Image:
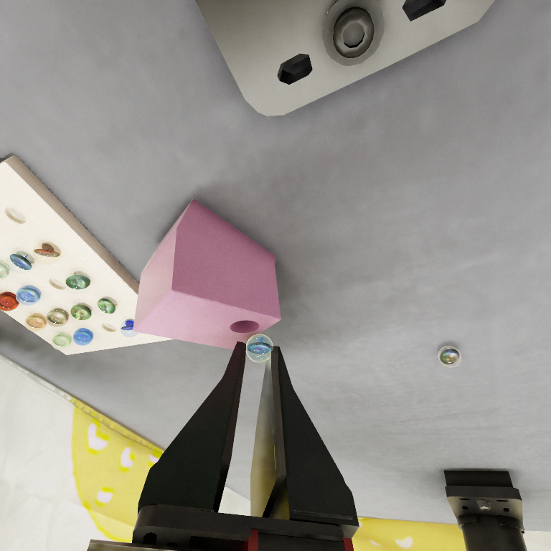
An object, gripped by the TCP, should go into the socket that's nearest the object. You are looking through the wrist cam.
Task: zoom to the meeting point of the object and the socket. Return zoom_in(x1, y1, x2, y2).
zoom_in(200, 310, 310, 420)
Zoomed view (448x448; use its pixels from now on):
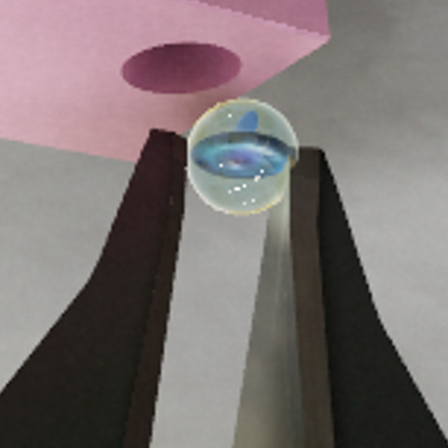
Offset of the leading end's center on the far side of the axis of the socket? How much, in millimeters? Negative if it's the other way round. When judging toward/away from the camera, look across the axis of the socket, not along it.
+9.0
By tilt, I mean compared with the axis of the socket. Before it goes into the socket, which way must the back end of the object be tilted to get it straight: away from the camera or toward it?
The back end must be tilted 6° away from the camera.
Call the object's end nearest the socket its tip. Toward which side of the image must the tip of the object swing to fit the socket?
Left
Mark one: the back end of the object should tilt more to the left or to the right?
right
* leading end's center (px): [243, 106]
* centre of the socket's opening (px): [181, 69]
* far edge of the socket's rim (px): [184, 93]
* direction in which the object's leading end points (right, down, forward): [-0.01, -0.77, 0.63]
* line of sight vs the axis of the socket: 65°
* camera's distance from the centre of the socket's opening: 16.7 cm
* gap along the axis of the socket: 1.5 mm
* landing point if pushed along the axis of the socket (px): [242, 94]
